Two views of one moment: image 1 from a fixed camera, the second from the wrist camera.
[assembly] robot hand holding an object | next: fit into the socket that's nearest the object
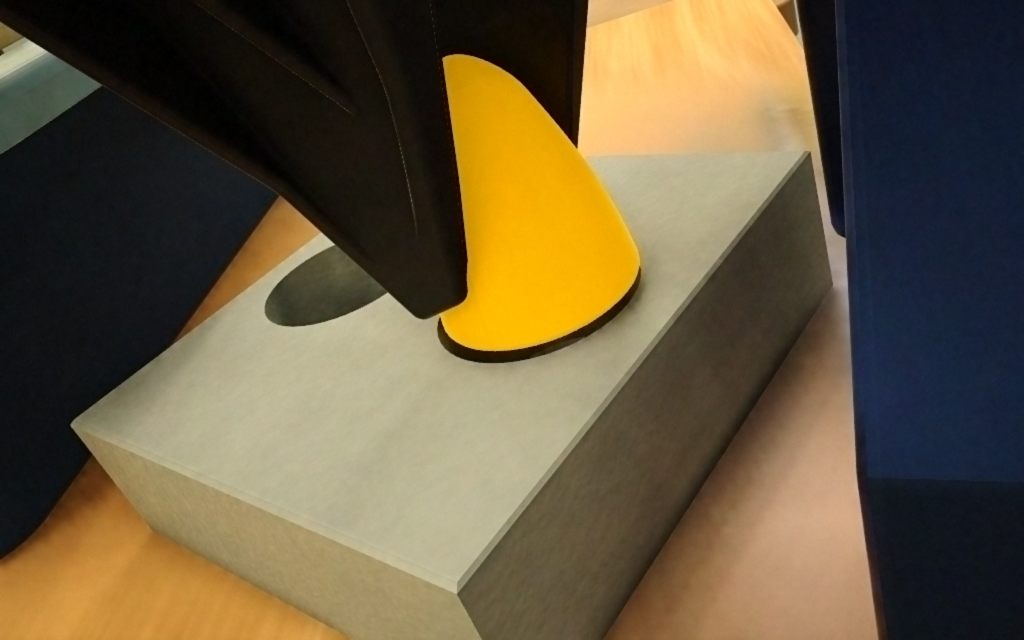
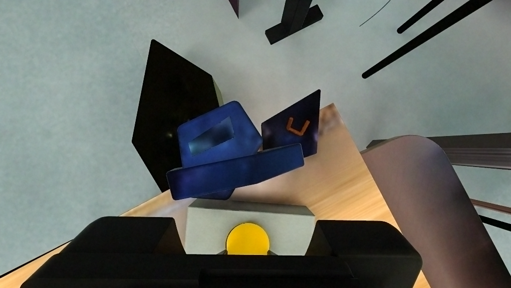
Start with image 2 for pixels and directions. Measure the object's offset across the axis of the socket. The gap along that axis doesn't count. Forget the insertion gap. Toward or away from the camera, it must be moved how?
Away from the camera

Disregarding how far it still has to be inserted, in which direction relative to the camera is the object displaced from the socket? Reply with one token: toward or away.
toward

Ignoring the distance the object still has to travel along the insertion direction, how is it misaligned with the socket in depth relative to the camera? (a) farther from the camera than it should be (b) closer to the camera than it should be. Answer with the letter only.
b
